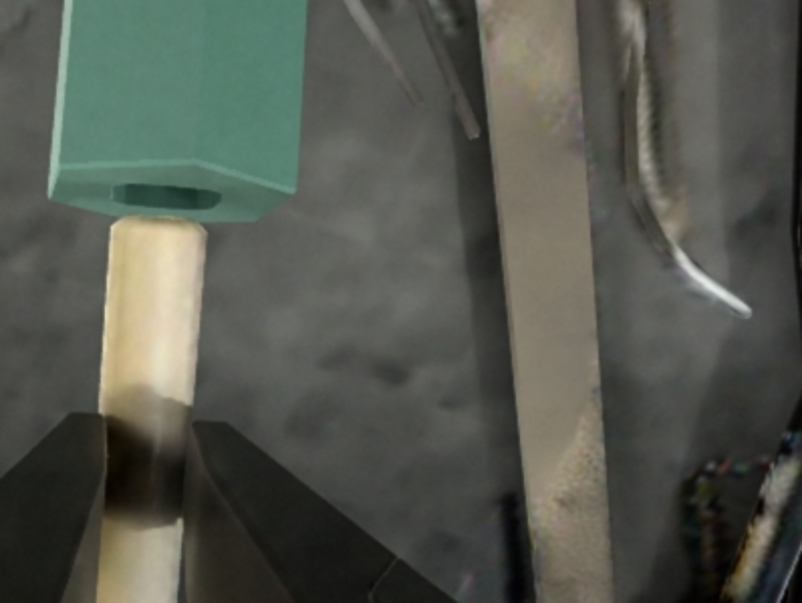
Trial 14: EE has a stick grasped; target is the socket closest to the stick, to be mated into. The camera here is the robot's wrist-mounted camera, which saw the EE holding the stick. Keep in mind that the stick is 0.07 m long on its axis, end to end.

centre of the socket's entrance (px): x=164, y=197
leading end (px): x=159, y=217
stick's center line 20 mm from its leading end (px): x=146, y=391
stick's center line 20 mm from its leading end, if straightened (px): x=146, y=396
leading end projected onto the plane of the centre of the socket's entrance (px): x=162, y=183

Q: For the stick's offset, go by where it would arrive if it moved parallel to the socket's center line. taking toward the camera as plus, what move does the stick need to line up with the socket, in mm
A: -6 mm

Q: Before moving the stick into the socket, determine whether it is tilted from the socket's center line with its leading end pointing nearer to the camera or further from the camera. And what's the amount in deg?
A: nearer, 16 degrees
